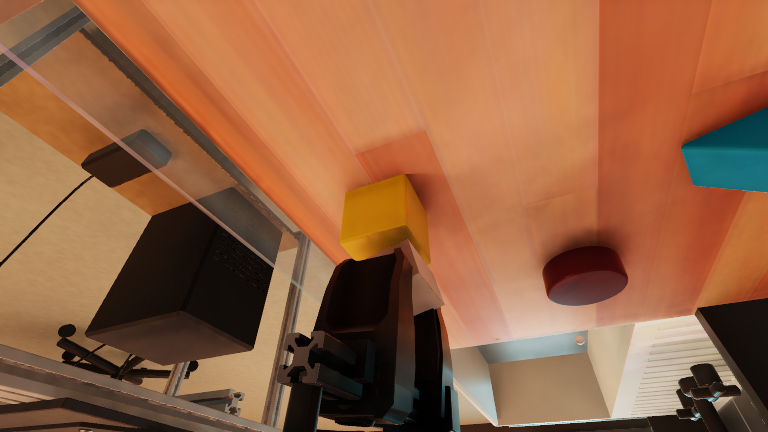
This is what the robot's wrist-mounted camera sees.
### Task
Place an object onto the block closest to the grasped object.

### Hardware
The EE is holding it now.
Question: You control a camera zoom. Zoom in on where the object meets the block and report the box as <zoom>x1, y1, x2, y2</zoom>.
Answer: <zoom>300, 180, 460, 340</zoom>
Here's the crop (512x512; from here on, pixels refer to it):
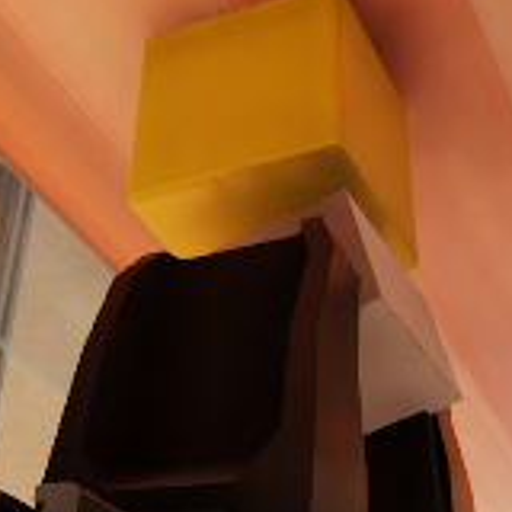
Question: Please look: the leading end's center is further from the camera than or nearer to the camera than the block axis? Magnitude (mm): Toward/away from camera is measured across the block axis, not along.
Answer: Nearer, 3 mm
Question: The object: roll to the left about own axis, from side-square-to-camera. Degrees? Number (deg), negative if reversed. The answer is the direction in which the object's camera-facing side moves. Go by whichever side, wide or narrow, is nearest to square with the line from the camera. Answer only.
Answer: 16.2
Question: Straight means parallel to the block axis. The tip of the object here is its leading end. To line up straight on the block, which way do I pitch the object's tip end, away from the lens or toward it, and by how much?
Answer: Toward the lens, 1.9°
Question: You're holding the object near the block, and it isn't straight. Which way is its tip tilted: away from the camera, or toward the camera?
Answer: away
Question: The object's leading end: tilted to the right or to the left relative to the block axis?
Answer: Left
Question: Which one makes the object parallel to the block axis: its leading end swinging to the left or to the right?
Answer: Right
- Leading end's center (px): (281, 297)
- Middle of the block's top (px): (277, 239)
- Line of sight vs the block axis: 55.6°
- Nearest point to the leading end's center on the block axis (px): (276, 311)
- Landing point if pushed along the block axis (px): (281, 225)
